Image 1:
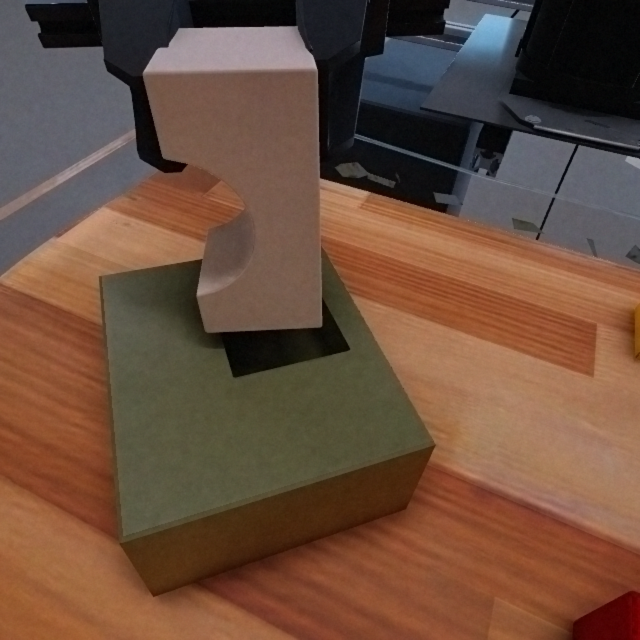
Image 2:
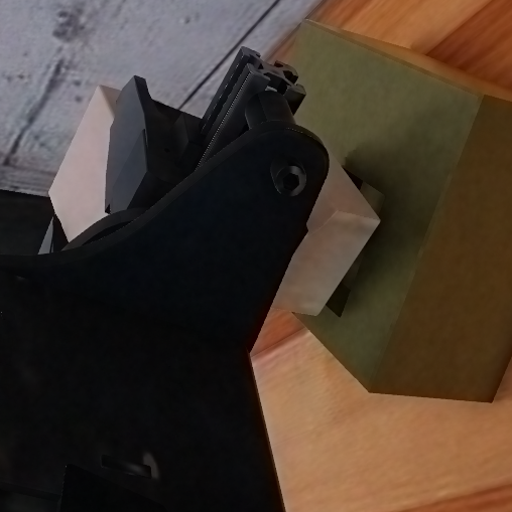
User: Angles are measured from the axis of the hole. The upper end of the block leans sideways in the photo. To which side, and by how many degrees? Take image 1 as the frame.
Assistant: Left, 3°

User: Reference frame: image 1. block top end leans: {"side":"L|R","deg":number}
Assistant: {"side":"L","deg":3}

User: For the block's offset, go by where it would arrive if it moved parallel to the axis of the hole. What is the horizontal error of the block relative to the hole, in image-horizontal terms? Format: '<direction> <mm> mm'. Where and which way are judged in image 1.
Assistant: left 3 mm

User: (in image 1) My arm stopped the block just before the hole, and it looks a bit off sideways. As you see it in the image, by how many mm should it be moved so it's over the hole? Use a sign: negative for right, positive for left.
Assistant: -3 mm

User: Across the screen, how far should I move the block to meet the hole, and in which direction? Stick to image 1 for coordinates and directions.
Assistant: 3 mm to the right

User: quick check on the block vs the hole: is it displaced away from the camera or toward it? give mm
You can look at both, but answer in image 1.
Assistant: away from the camera, 5 mm

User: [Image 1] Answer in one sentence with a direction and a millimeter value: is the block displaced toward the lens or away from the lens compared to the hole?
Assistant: It is displaced 5 mm away from the lens.

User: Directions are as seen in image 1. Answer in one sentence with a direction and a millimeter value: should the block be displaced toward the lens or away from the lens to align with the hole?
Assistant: It should be displaced 5 mm toward the lens.

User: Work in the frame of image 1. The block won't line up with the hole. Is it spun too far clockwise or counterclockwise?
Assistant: It's spun 16° too far clockwise.

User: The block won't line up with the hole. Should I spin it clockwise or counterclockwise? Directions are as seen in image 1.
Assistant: Spin it 16° counterclockwise.

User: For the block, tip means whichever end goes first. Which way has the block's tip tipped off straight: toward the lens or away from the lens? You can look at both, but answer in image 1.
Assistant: Toward the lens, by 3°.

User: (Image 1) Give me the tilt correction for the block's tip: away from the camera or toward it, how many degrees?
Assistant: Away from the camera, 3°

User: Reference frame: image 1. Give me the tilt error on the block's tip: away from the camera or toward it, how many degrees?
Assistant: Toward the camera, 3°
